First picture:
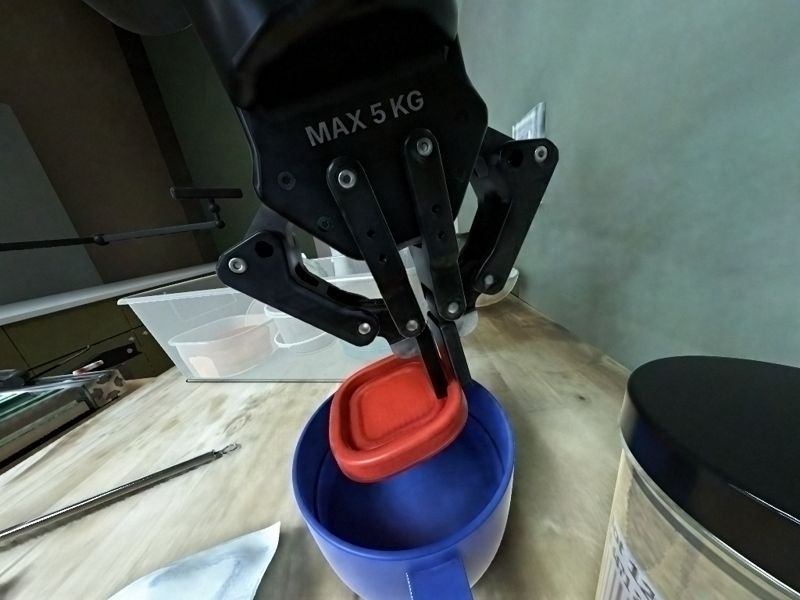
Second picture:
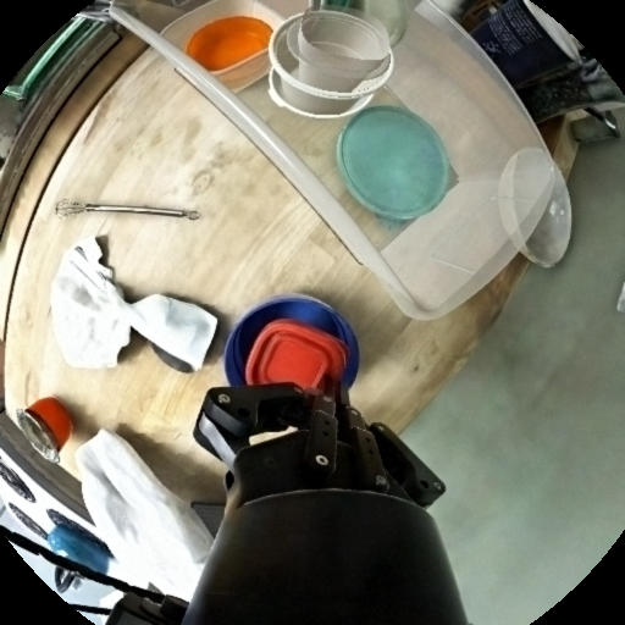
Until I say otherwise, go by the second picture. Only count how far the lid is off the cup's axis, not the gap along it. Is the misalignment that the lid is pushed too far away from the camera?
No
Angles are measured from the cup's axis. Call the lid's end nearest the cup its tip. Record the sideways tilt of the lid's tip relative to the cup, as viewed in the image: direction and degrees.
Right, 11°
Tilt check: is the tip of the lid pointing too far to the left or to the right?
right
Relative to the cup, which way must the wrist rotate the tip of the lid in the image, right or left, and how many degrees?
Left, 11 degrees
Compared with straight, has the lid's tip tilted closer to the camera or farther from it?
Farther from the camera.
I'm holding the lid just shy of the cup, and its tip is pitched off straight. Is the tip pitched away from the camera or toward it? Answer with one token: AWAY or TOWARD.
AWAY
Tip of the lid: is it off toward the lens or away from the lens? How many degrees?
Away from the lens, 6°
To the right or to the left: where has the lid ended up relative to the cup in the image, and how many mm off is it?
To the right, 3.6 mm
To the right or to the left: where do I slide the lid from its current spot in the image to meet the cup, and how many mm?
To the left, 3.6 mm
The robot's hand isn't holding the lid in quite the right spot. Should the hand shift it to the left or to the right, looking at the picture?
It should shift it to the left.
